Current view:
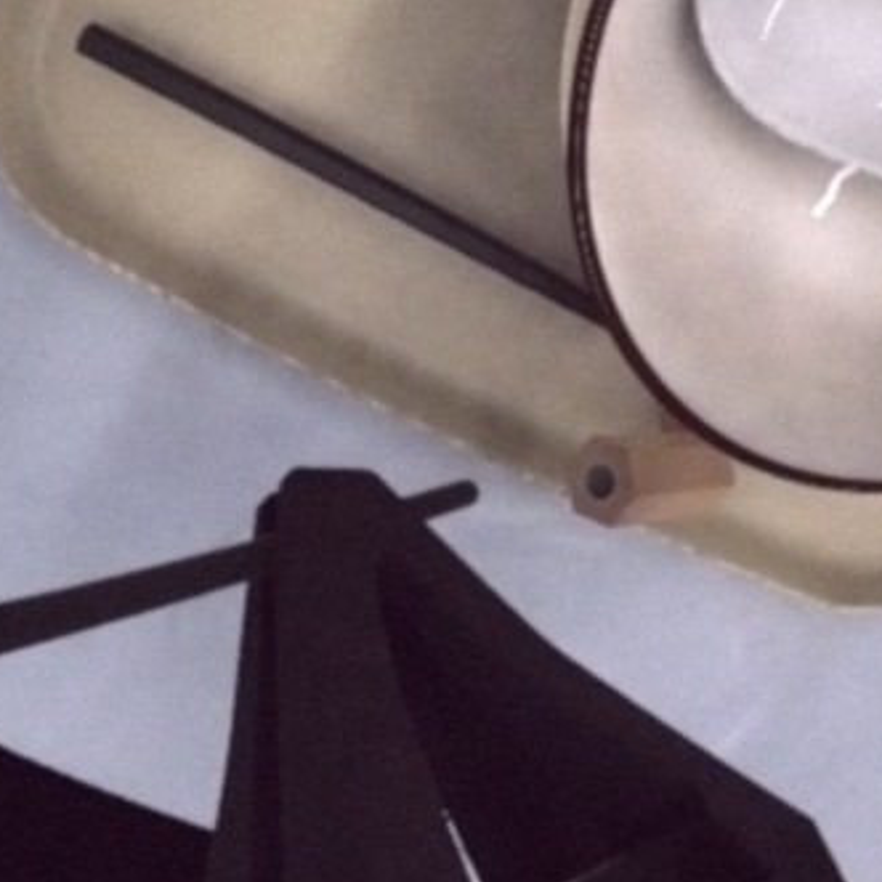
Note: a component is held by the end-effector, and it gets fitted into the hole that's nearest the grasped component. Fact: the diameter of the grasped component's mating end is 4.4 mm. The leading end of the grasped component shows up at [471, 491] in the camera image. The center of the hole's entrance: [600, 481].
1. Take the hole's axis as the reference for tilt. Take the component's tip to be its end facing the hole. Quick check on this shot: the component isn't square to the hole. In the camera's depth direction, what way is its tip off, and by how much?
Away from the camera, 7°
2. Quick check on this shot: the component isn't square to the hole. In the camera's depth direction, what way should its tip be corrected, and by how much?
Toward the camera, 7°
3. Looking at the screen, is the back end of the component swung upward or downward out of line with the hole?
downward
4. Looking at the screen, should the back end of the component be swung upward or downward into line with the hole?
upward
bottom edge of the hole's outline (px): [601, 500]
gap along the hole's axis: 33 mm
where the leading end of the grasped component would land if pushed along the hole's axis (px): [600, 481]
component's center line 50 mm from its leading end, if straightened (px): [178, 504]
